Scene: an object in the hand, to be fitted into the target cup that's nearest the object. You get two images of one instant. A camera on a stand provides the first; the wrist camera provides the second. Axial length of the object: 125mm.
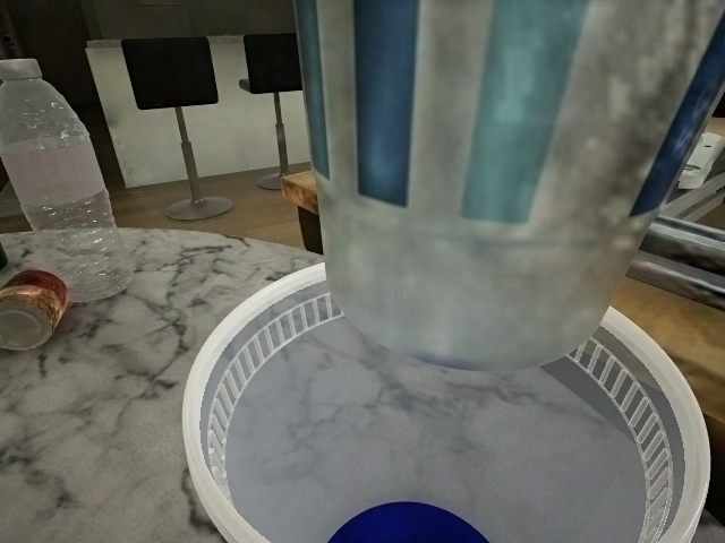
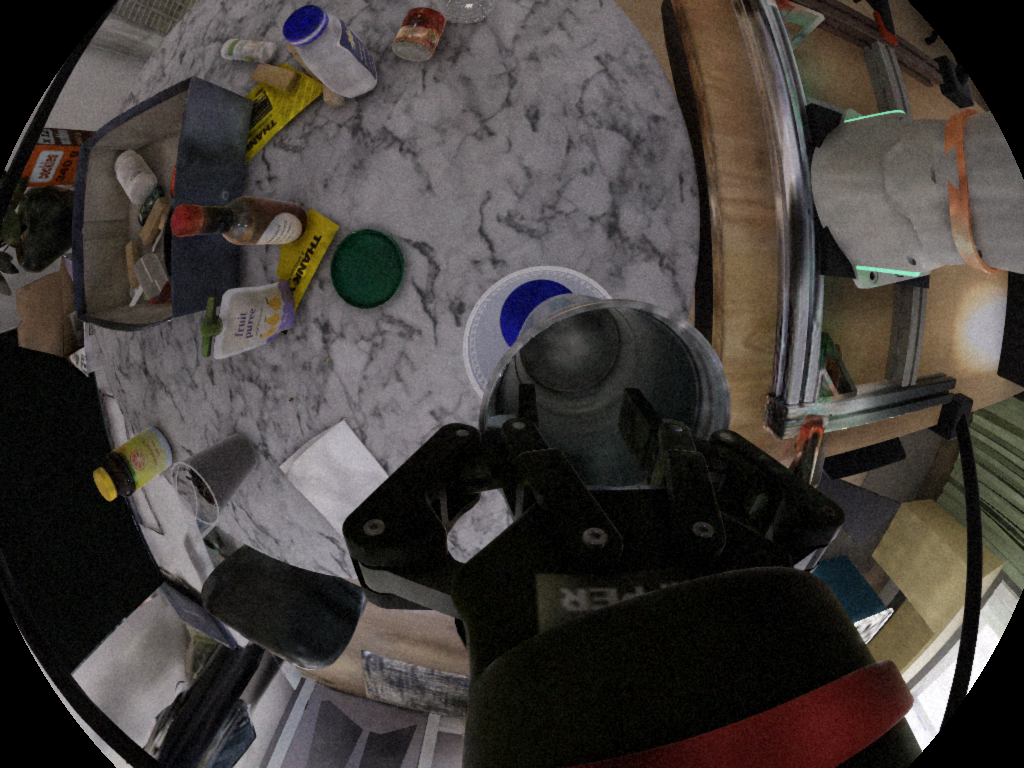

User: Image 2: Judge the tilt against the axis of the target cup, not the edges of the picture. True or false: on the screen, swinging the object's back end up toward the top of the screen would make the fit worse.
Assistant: False
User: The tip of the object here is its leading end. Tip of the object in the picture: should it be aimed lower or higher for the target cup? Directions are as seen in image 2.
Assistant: lower
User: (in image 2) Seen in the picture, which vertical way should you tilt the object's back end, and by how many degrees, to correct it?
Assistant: Up, 3°
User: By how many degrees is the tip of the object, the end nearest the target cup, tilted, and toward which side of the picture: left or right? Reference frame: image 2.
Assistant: 2° to the left
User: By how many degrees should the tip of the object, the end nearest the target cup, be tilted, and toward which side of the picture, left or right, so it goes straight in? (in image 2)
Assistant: 2° to the right
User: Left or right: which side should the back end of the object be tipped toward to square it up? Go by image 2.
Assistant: Left
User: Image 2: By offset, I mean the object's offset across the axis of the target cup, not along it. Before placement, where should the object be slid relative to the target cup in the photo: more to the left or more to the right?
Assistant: It should be slid more to the left.
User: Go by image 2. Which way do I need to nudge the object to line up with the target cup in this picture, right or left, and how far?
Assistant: Left, 15 mm
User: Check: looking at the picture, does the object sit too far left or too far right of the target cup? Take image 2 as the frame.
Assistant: Too far right
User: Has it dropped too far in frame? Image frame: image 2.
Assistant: No
